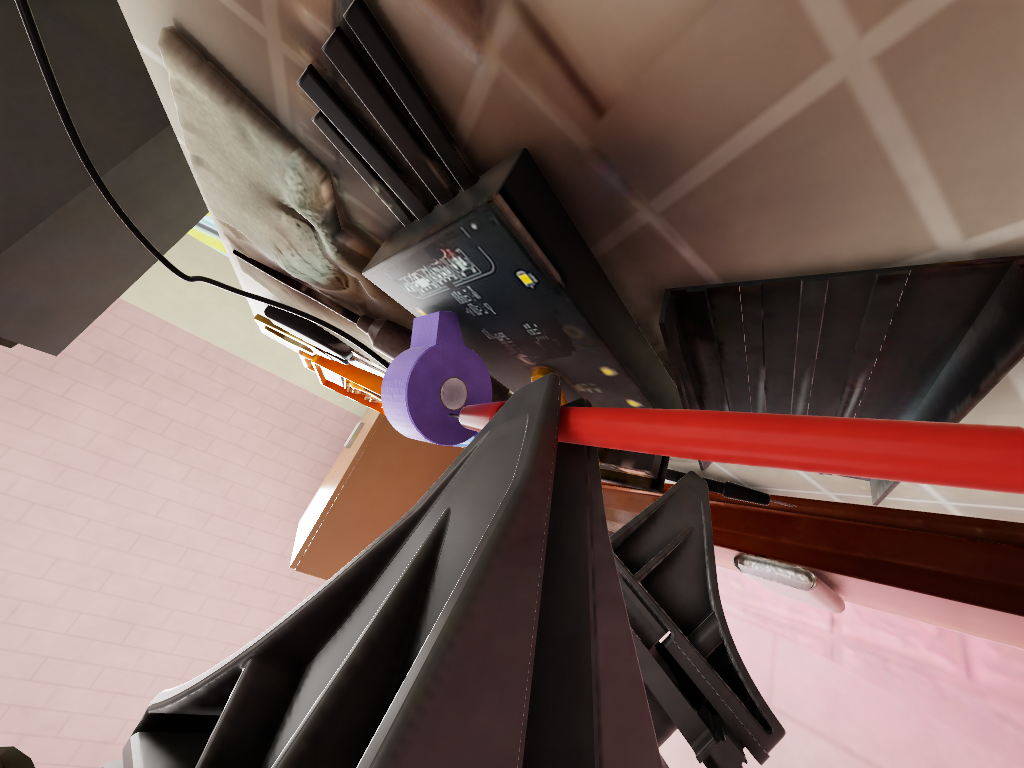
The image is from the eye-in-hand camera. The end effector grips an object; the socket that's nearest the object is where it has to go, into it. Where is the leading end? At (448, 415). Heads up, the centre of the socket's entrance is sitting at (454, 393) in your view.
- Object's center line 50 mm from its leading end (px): (545, 422)
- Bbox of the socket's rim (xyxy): [440, 378, 466, 409]
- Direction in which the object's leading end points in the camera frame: [-0.60, 0.04, 0.80]
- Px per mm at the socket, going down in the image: 2.8
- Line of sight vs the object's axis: 26°
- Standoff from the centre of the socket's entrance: 1.8 mm
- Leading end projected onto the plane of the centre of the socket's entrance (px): (445, 414)

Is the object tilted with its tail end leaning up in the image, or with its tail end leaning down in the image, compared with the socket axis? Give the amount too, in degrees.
Up, 1°

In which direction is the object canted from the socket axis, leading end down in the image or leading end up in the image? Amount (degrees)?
Down, 1°

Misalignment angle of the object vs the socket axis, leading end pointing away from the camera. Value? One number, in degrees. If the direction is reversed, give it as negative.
+8

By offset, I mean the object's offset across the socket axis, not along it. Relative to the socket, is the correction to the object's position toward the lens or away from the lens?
Away from the lens

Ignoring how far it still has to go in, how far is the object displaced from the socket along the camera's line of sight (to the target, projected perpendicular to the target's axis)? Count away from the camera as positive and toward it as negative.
-2.8 mm

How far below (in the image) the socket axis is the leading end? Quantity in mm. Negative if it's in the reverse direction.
+7.7

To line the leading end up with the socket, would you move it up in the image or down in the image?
Up
